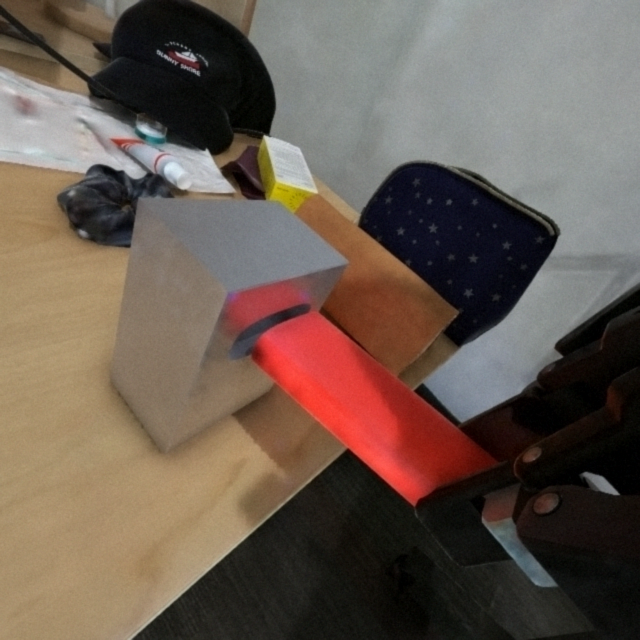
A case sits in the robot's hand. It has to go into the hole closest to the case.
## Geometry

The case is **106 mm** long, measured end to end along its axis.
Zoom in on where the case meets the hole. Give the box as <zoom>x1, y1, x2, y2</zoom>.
<zoom>200, 250, 570, 620</zoom>
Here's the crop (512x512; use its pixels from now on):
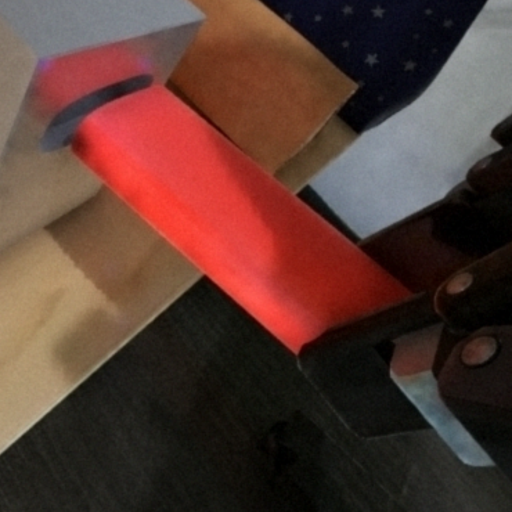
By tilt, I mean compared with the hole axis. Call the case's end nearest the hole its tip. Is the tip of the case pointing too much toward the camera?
No
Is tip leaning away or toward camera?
away
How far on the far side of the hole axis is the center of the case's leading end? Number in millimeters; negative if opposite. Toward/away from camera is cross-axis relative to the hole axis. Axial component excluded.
6.2
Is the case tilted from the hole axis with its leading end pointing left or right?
Left
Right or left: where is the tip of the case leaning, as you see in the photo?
left
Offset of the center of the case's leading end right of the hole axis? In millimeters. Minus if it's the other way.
3.0
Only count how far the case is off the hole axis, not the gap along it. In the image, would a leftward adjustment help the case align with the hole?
Yes
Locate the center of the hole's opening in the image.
(102, 110)
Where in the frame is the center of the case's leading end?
(122, 117)
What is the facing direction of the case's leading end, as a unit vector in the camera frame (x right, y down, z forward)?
[-0.73, -0.58, 0.36]
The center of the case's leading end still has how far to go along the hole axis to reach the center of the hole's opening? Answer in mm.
4.2 mm
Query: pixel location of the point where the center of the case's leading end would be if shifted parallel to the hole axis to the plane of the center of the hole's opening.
(113, 108)
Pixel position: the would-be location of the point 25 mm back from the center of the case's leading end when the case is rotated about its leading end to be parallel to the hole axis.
(176, 173)
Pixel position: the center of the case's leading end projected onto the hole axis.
(110, 119)
